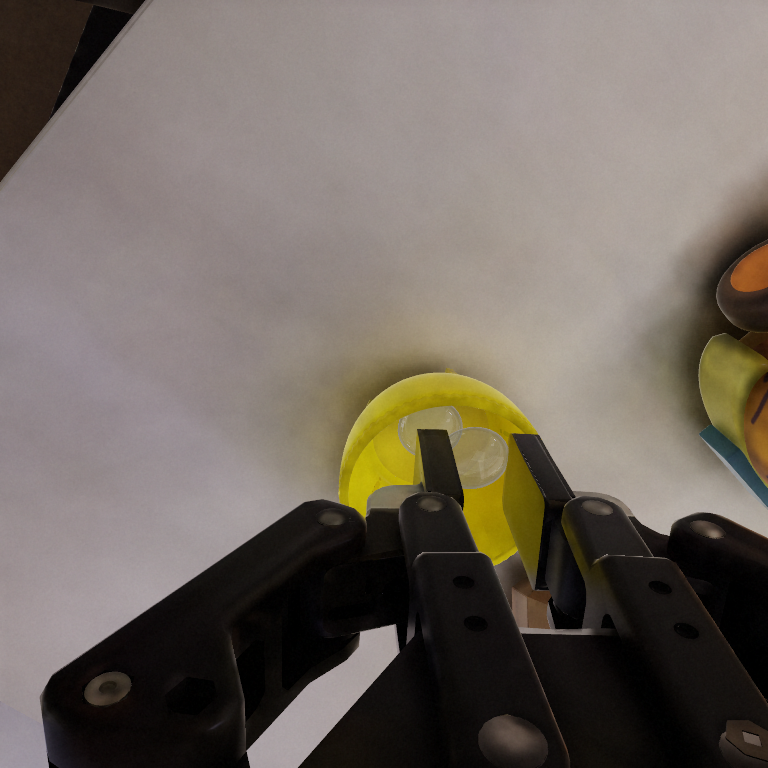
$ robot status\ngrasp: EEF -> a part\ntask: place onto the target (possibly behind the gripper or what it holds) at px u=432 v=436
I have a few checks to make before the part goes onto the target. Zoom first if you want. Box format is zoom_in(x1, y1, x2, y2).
zoom_in(320, 290, 560, 530)
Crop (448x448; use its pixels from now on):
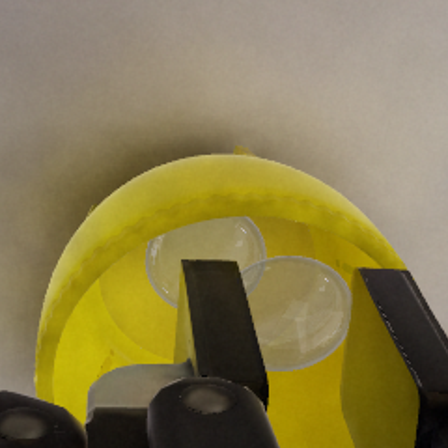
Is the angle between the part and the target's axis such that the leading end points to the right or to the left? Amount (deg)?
7 degrees right
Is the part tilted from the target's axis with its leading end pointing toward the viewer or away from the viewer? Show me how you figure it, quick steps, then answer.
If it were straight, the part would be seen about 32° from end-on
It's seen about 46° from end-on
Its back end leans 46 - 32 = 14° away from the viewer, so its leading end points toward the viewer
Final answer: toward
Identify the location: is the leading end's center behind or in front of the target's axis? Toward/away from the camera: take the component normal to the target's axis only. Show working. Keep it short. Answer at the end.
Leading end at (281, 300), target at (209, 273)
Gap along the axis ≈ 26.4 mm
Pushed straight on, it lands at (251, 216)
Its miss has a component of 42.3 px toward the viewer
Scale that way ≈ 5.53 px/mm
Offset = 42.3 / 5.53 = 7.6 mm
Final answer: in front
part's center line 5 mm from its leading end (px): (285, 327)
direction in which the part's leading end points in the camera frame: [-0.01, -0.64, 0.77]
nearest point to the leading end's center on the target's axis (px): (234, 363)
